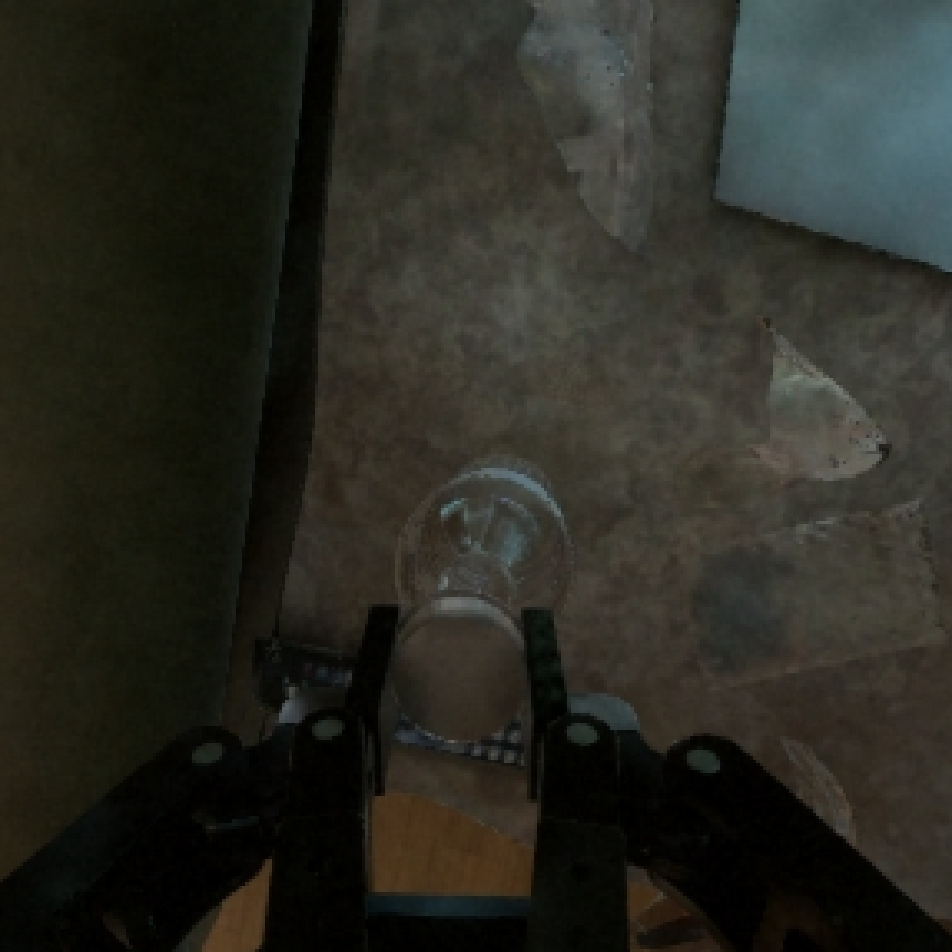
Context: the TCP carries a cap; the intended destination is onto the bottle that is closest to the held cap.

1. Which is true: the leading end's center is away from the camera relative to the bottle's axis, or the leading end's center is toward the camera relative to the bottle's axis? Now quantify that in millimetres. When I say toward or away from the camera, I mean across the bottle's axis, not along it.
toward, 4 mm
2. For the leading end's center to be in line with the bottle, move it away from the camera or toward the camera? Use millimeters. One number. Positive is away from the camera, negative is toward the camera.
4
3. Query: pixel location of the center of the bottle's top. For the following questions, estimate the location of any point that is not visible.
(475, 598)
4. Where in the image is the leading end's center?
(461, 655)
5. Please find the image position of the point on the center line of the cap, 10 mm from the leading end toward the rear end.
(456, 671)
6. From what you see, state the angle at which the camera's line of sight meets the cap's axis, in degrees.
20°
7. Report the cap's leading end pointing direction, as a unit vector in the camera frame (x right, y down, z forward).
[0.10, -0.20, 0.97]
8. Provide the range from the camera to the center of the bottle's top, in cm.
21.8 cm
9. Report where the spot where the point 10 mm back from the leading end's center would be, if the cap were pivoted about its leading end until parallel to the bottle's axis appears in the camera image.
(456, 672)
